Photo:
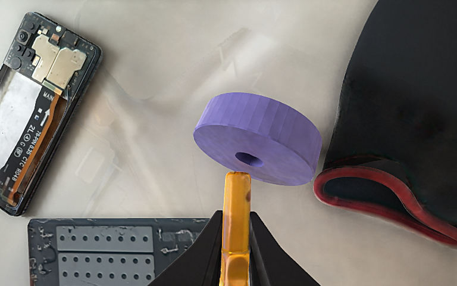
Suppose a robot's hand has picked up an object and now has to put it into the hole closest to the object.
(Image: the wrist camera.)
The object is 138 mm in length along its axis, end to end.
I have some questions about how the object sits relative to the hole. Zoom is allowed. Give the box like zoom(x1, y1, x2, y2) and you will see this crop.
zoom(140, 130, 290, 280)
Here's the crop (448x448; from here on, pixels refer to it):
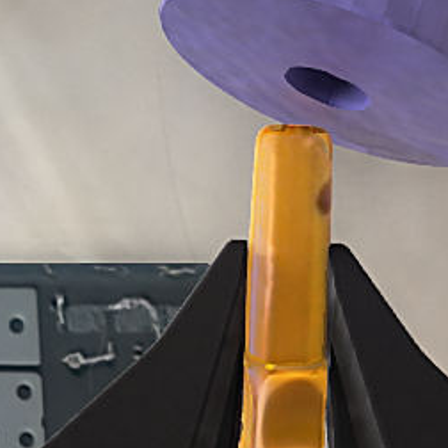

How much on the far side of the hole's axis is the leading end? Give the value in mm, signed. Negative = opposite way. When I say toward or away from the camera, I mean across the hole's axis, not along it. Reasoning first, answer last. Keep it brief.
Leading end at (294, 124), hole at (326, 89)
Gap along the axis ≈ 3.5 mm
Pushed straight in, it lands at (301, 105)
Its miss has a component of 24.3 px to the far side
Scale that way ≈ 2.02 px/mm
Offset = 24.3 / 2.02 = 12.0 mm
Answer: 12.0

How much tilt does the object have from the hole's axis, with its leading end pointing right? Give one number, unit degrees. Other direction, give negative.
-19

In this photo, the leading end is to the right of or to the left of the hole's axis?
Left

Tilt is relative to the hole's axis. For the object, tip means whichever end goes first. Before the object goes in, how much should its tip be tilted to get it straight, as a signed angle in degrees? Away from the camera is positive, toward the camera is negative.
+14°

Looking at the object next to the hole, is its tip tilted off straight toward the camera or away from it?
Its tip is tilted off toward the camera.
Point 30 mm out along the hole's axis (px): (250, 289)
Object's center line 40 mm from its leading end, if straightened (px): (194, 379)
